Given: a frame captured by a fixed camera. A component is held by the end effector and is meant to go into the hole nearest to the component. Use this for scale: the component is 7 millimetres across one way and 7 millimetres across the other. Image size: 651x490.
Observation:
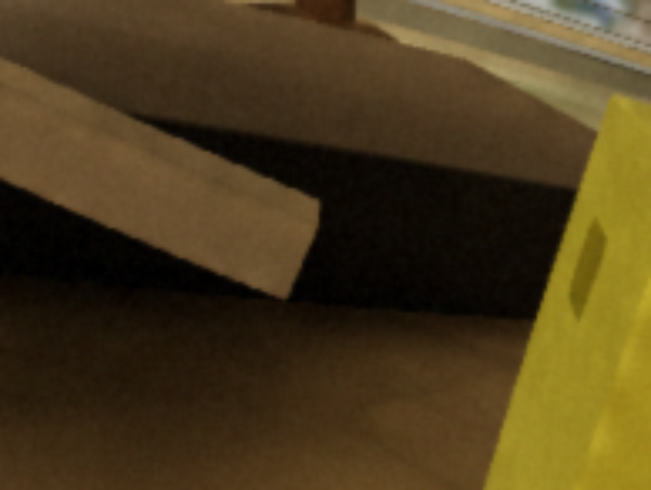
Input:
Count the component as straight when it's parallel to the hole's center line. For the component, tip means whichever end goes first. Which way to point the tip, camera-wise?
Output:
Toward the camera.
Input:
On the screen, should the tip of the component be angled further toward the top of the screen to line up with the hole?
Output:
Yes
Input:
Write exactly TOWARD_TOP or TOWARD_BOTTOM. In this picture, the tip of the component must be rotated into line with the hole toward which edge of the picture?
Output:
TOWARD_TOP
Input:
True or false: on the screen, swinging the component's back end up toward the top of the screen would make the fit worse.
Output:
True
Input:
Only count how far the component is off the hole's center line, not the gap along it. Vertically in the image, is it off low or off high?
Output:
Low
